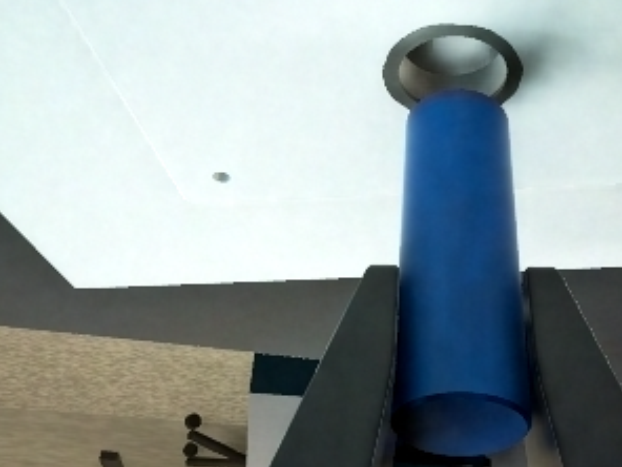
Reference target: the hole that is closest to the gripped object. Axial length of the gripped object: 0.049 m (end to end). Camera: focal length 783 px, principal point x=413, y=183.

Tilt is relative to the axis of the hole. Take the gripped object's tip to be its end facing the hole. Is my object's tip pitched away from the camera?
Yes.
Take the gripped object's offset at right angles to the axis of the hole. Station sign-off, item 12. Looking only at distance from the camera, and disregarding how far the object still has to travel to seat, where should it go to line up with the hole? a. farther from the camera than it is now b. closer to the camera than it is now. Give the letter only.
b
